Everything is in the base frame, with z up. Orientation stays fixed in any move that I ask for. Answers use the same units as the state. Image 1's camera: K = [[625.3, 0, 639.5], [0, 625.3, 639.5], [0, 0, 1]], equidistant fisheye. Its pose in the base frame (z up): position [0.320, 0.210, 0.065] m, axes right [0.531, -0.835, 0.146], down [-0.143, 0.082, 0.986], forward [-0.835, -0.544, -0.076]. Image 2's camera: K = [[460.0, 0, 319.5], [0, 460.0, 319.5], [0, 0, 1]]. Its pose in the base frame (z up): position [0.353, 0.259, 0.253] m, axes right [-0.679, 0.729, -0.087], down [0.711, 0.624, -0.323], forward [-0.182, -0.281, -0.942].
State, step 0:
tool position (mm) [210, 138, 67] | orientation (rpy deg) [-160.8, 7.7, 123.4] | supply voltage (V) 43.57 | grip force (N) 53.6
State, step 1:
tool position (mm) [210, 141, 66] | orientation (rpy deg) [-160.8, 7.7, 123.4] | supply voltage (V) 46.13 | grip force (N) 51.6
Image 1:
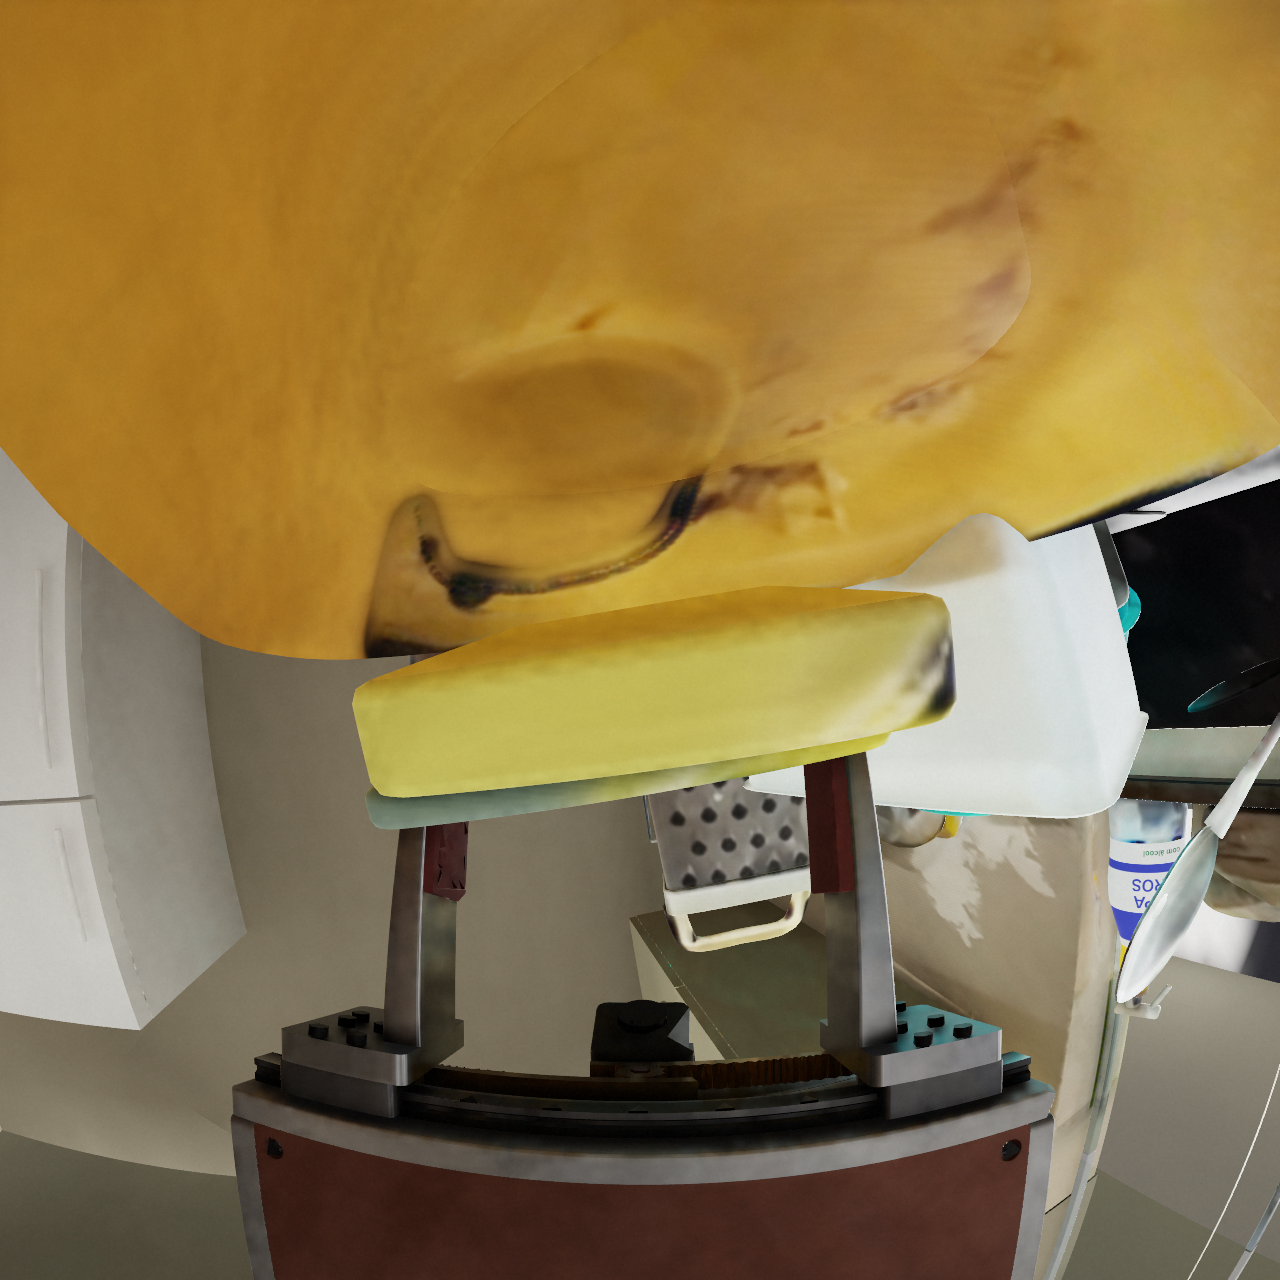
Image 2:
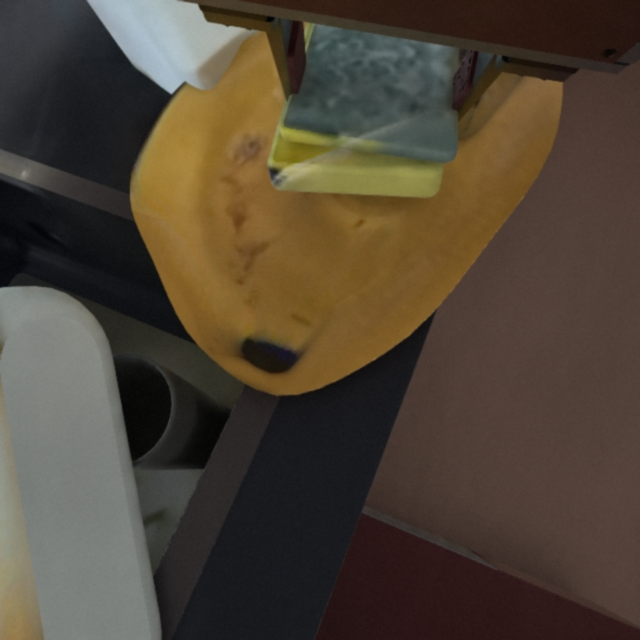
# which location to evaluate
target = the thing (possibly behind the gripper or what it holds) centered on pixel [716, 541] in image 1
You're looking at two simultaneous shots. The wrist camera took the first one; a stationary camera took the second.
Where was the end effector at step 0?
[210, 138, 67]
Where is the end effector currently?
[210, 141, 66]
